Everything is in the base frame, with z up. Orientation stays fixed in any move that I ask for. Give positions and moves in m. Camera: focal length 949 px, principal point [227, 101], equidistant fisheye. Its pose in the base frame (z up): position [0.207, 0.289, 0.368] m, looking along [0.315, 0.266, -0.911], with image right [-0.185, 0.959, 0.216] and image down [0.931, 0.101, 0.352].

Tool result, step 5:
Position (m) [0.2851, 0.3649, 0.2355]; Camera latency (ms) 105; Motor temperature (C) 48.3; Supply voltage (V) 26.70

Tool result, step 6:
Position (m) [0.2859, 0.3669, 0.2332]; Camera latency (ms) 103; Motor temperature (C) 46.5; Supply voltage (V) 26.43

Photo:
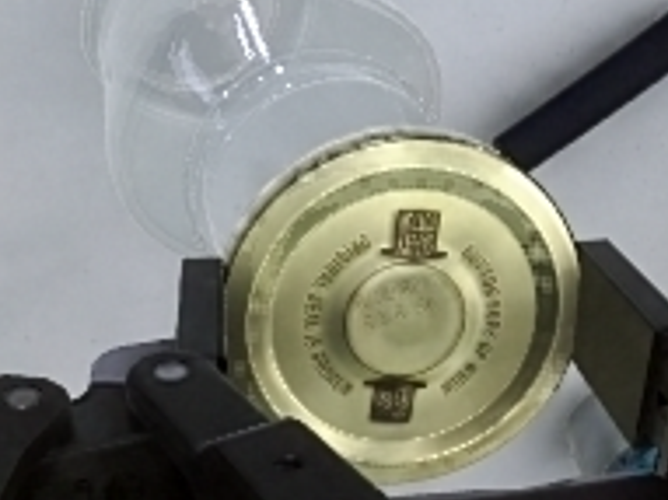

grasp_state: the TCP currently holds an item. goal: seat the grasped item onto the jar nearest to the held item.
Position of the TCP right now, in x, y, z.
[0.2859, 0.3669, 0.2332]
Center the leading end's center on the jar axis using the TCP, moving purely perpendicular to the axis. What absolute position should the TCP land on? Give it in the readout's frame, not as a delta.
[0.2858, 0.3679, 0.2332]
